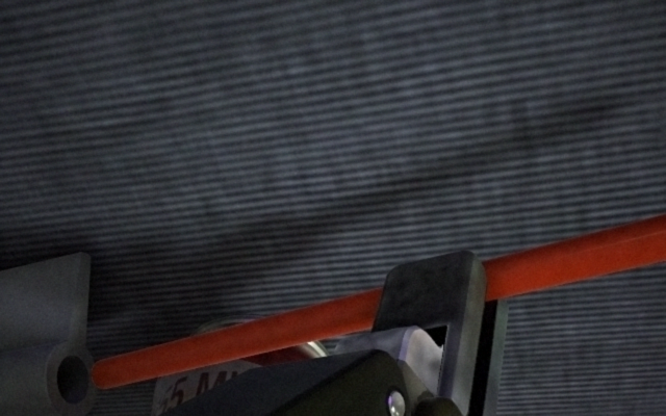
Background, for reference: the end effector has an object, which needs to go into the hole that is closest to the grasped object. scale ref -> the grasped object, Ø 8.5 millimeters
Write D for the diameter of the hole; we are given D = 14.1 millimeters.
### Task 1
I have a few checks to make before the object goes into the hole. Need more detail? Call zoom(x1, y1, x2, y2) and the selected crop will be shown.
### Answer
zoom(40, 246, 210, 416)
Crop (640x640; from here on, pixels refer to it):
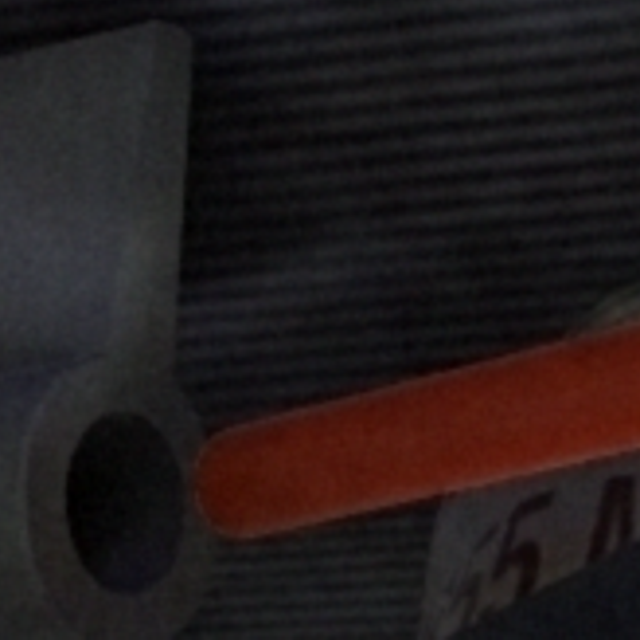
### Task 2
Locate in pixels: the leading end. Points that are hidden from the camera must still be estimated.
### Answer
(236, 483)
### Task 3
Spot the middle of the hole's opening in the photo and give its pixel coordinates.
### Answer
(127, 502)
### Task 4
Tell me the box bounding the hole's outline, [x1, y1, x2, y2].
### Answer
[65, 410, 185, 595]
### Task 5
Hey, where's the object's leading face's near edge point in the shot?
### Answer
(193, 491)
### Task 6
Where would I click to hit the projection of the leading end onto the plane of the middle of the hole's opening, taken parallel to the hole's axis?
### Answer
(145, 499)
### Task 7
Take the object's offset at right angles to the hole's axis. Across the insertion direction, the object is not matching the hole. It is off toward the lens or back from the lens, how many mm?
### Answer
Back from the lens, 2.2 mm.
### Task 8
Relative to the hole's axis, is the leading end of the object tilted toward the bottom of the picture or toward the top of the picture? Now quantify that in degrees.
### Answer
down, 2°
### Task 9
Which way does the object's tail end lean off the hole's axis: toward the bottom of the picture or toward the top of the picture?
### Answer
up
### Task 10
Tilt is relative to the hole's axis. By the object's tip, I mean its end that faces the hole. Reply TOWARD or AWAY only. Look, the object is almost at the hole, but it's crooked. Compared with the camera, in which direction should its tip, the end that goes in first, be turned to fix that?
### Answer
TOWARD
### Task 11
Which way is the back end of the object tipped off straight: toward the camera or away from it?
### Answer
The back end is tipped toward the camera.
